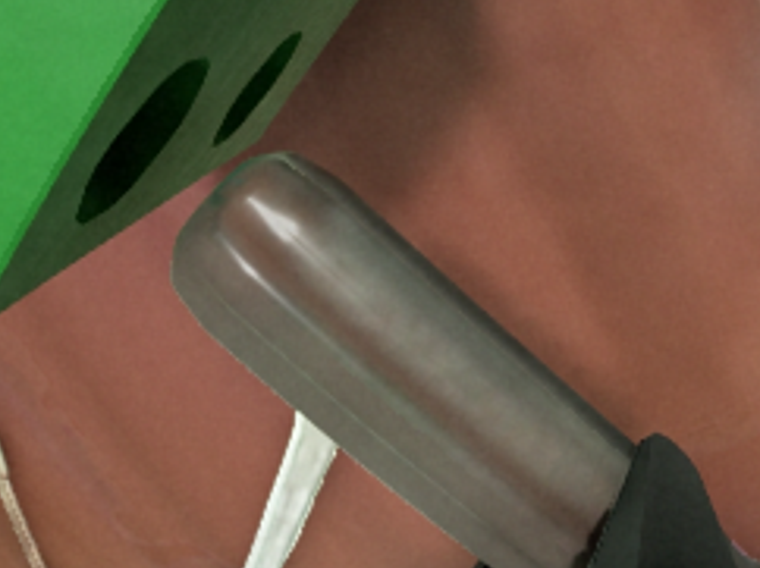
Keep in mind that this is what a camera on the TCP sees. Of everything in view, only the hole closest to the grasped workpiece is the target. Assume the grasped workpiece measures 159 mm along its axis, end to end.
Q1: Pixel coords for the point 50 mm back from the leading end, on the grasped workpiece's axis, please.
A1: (572, 513)

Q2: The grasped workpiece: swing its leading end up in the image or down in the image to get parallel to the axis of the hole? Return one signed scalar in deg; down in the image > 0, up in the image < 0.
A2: 6

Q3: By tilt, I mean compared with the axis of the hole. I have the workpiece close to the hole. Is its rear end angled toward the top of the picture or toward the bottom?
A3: Bottom

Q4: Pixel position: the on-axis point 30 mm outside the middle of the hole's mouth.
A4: (377, 317)

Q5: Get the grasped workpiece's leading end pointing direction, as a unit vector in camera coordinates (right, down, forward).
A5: [-0.74, -0.67, 0.03]

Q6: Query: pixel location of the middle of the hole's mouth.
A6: (144, 140)

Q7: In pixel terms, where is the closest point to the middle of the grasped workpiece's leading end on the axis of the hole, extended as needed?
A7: (215, 196)

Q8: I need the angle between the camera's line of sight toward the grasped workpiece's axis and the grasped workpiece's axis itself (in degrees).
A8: 83 deg

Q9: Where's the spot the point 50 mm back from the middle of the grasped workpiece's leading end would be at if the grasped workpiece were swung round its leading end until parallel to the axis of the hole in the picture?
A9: (599, 475)

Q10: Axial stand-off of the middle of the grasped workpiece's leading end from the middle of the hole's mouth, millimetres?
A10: 9.4 mm

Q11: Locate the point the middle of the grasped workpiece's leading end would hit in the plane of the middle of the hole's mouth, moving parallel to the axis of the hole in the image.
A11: (141, 142)

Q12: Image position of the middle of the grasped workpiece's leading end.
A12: (213, 198)
